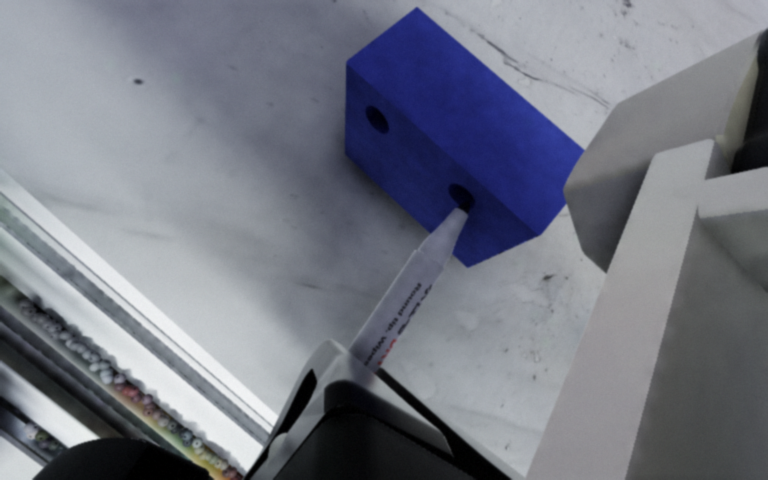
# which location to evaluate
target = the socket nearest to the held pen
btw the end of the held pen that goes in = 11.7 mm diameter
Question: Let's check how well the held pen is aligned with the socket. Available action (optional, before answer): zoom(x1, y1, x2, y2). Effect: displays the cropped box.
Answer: zoom(380, 170, 520, 310)
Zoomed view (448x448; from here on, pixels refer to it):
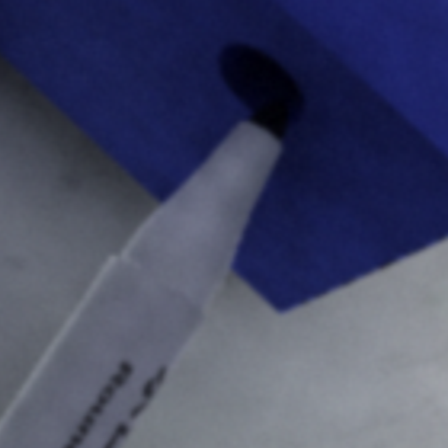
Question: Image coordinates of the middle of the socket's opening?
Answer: [260, 84]
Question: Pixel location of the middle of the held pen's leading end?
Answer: [284, 101]
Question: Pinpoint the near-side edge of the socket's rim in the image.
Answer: [279, 63]
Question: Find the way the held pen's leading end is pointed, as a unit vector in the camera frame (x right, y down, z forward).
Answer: [0.57, -0.82, 0.10]
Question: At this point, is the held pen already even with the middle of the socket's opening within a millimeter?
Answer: yes
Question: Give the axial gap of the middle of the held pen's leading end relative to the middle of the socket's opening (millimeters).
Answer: 0 mm
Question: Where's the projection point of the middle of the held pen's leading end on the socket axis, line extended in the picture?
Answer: [260, 85]
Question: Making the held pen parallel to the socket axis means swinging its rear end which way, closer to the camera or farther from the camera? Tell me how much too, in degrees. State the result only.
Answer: closer, 10 deg
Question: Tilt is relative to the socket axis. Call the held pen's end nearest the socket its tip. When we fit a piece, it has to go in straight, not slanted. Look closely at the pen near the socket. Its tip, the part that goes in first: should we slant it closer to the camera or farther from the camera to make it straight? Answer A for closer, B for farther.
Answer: B
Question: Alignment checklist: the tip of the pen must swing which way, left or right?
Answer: right
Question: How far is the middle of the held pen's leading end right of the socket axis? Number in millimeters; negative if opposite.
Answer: 3
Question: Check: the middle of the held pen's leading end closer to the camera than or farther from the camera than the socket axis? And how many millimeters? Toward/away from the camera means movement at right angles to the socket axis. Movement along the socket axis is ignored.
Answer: closer, 1 mm
